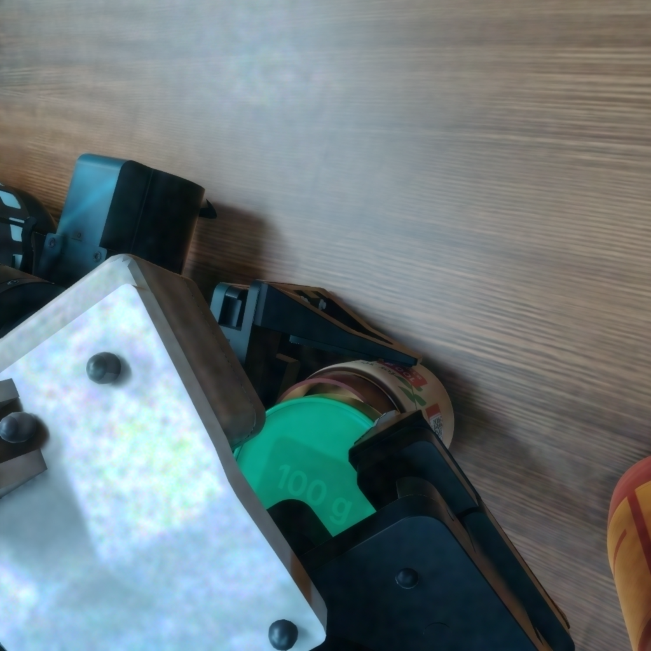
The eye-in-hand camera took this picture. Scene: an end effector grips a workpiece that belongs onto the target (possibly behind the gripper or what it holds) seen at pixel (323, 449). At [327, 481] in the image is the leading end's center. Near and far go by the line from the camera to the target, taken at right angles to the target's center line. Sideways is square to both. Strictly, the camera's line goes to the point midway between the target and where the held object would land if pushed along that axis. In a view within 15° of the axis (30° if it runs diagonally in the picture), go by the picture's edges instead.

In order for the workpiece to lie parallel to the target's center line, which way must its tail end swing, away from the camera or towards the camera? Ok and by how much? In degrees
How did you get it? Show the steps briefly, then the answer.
If it were straight, the workpiece would be seen about 34° from end-on
It's seen about 19° from end-on
Its tail end leans 34 - 19 = 15° towards the camera, so its leading end points away from the camera
Answer: away, 15 degrees
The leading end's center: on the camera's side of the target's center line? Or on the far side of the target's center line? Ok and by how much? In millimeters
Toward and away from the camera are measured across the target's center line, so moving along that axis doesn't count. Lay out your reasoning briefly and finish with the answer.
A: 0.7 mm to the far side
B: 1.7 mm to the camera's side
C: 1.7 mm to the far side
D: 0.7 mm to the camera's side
Leading end at [327, 481], target at [323, 449]
Gap along the axis ≈ 10.0 mm
Pushed straight on, it lands at [339, 474]
Its miss has a component of 3.5 px towards the camera
Scale that way ≈ 2.09 px/mm
Offset = 3.5 / 2.09 = 1.7 mm
Answer: B
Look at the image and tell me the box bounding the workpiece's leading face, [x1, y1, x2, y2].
[248, 394, 415, 572]
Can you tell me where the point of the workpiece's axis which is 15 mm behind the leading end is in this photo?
[316, 488]
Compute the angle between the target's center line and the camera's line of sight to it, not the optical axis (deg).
32 degrees
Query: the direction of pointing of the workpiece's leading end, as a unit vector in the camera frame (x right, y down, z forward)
[0.27, 0.10, 0.96]
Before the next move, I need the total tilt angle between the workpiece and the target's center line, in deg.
15 degrees
